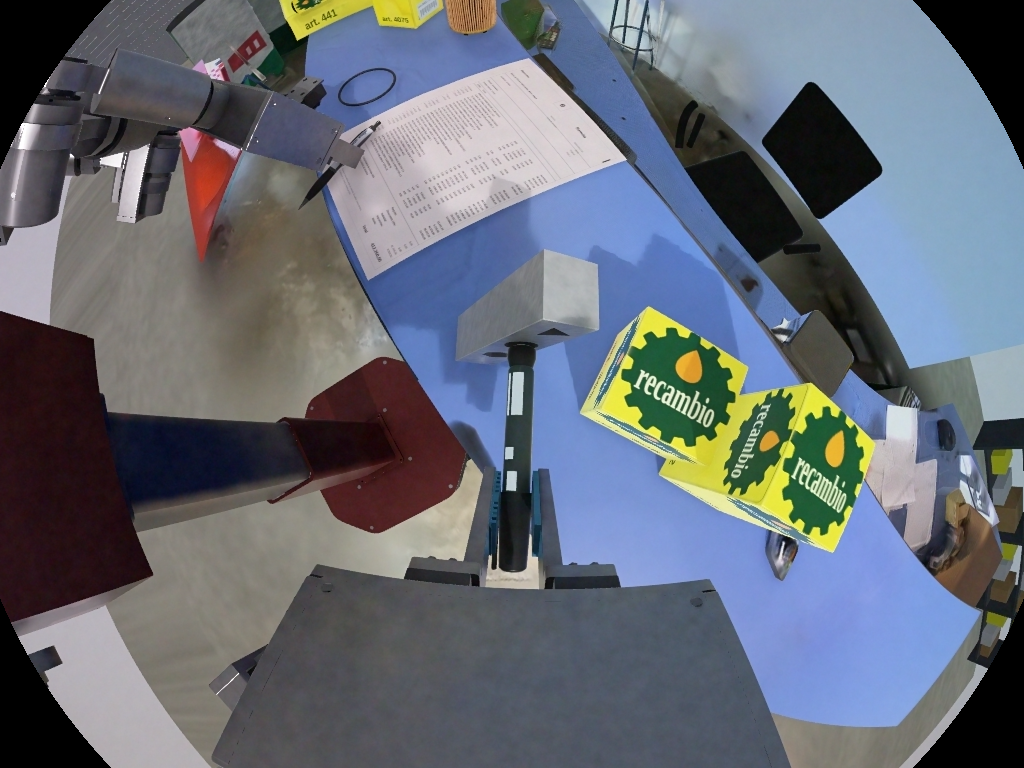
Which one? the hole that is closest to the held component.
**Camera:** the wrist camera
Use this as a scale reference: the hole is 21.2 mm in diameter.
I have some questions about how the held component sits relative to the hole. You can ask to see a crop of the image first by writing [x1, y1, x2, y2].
[480, 320, 610, 450]
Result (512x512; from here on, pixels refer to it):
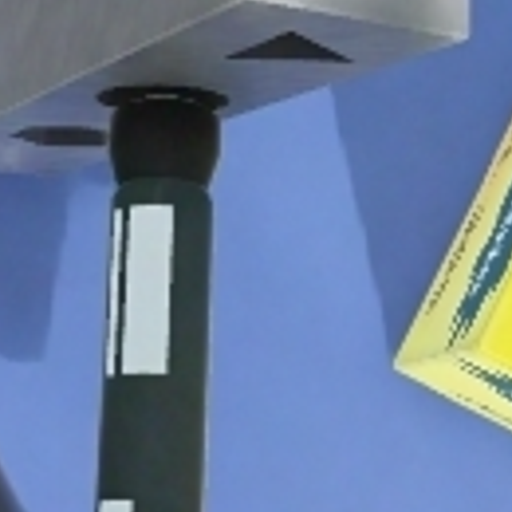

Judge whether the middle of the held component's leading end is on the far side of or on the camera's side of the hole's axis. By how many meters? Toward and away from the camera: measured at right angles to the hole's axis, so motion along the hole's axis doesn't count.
Hard to tell from this view: somewhere between 0.002 m to the camera's side and 0.010 m to the far side. A closer look or another angle would help.

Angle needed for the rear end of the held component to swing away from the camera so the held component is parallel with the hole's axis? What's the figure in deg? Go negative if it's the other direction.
+10

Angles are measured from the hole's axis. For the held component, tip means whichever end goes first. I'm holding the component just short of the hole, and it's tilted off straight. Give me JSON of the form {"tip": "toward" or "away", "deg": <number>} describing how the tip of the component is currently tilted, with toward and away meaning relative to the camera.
{"tip": "away", "deg": 10}

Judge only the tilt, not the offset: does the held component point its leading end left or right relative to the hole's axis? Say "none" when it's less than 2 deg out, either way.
none

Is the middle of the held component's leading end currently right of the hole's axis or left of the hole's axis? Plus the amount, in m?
right, 0.001 m

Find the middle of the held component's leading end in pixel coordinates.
[166, 109]

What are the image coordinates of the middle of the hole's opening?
[162, 99]

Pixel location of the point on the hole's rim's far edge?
[162, 113]

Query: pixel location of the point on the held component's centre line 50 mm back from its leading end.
[153, 426]

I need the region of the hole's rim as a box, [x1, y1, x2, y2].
[94, 84, 229, 113]

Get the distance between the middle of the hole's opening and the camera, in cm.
23.6 cm

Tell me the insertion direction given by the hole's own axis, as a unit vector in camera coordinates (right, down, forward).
[0.04, -0.99, 0.11]

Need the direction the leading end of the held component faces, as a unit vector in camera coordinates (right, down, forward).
[0.04, -0.96, 0.28]

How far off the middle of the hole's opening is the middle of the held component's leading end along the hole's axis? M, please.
0.002 m

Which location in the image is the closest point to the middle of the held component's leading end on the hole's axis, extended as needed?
[162, 109]

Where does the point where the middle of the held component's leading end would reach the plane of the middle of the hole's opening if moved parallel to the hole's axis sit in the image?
[166, 100]
